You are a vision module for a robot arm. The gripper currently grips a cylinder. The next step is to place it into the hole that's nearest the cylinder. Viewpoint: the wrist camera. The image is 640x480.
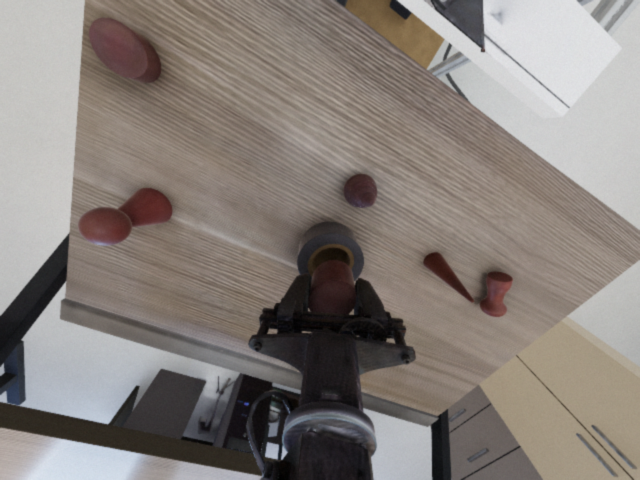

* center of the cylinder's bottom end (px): (332, 277)
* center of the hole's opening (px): (330, 264)
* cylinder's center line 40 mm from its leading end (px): (332, 301)
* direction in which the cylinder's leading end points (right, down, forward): [0.05, -0.31, 0.95]
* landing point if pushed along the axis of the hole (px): (330, 267)
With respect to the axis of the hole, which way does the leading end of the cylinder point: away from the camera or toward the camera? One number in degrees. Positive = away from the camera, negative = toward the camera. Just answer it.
+8
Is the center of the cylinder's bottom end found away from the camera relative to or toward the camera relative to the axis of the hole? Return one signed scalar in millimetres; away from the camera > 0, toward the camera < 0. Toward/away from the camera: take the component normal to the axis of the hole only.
+4.6
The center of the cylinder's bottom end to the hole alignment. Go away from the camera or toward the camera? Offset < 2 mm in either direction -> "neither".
toward
